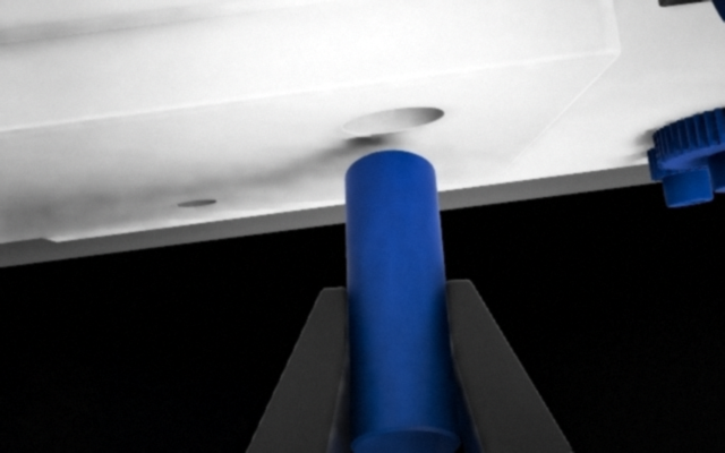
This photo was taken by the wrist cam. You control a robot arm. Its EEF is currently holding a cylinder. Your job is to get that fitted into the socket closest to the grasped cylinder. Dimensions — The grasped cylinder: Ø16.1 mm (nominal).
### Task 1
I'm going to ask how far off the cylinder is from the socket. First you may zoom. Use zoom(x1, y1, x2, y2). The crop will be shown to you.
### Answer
zoom(140, 3, 590, 453)
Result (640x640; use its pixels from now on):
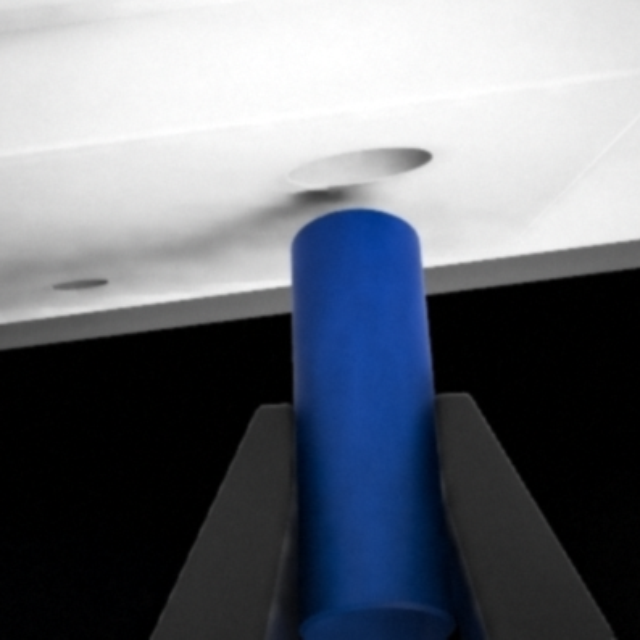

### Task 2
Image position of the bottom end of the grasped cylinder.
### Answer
[355, 246]

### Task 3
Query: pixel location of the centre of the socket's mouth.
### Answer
[359, 168]

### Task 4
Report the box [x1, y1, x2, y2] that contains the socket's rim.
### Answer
[288, 148, 431, 186]

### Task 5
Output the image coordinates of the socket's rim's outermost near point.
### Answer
[357, 151]

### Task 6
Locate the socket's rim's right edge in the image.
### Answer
[431, 158]

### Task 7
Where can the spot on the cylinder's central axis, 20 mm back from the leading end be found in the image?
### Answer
[363, 384]

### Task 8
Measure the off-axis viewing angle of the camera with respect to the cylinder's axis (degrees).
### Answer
54

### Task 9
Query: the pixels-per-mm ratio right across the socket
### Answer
8.6

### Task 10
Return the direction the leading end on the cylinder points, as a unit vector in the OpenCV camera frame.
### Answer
[-0.03, -0.84, 0.55]

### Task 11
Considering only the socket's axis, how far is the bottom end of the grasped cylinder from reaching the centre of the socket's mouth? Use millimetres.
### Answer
7.1 mm

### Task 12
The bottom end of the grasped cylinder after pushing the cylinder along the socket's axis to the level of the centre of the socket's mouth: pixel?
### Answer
[347, 190]

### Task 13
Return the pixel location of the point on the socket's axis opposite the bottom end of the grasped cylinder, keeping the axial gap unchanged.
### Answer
[368, 228]

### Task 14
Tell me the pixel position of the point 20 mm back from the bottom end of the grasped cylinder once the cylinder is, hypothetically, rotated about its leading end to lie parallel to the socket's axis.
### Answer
[377, 405]

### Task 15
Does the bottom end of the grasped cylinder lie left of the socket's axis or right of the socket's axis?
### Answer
left

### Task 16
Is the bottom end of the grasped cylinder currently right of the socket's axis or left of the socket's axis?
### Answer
left

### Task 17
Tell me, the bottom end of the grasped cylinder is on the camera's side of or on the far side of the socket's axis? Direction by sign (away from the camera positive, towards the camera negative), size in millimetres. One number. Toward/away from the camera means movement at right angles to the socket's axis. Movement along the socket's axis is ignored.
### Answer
11.3

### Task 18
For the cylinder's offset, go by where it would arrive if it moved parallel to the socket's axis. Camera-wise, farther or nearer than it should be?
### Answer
Farther

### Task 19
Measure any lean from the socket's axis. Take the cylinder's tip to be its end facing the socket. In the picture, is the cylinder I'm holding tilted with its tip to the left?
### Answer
No

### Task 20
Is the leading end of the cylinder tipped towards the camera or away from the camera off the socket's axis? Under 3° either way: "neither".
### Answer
away
